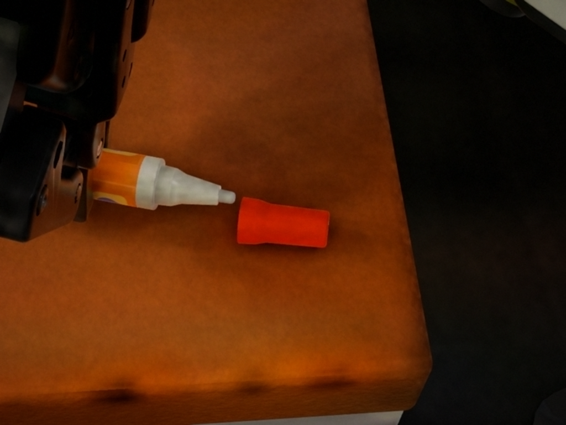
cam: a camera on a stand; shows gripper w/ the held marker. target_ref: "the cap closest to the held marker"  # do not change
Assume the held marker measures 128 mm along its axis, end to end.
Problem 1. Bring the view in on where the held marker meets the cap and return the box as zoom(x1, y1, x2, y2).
zoom(130, 110, 280, 260)
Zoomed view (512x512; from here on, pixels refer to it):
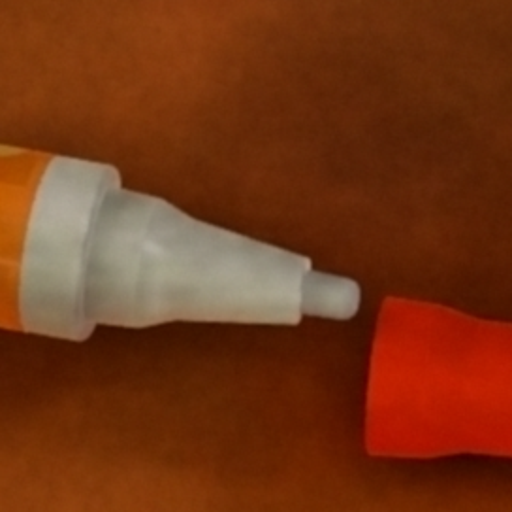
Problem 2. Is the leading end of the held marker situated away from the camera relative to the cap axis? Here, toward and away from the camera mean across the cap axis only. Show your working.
Leading end at (358, 301), cap at (378, 375)
Gap along the axis ≈ 1.7 mm
Pushed straight in, it lands at (377, 303)
Its miss has a component of 8.3 px toward the camera
Scale that way ≈ 1.17 px/mm
Offset = 8.3 / 1.17 = 7.1 mm
=> No
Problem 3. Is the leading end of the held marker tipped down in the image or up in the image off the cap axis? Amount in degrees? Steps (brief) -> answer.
Leading end at (358, 301)
30 mm back along its center line: (32, 241)
If it were straight, that would be at (32, 266)
The difference has a component of 24.4 px up in the image
At about 11.05 px/mm, that's 24.4 / 11.05 = 2.2 mm
Its tail end leans asin(2.2 / 30) = 4° that way, so its leading end points down in the image
=> 4 degrees down
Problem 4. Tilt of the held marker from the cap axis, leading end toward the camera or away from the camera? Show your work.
Leading end at (358, 301)
30 mm back along its center line: (32, 241)
If it were straight, that would be at (32, 266)
The difference has a component of 3.2 px toward the camera
At about 2.62 px/mm, that's 3.2 / 2.62 = 1.2 mm
Its tail end leans asin(1.2 / 30) = 2° that way, so its leading end points away from the camera
=> Away
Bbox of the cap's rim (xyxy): [367, 307, 388, 443]
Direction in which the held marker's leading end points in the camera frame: [0.98, 0.18, -0.01]
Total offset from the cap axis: 9.6 mm
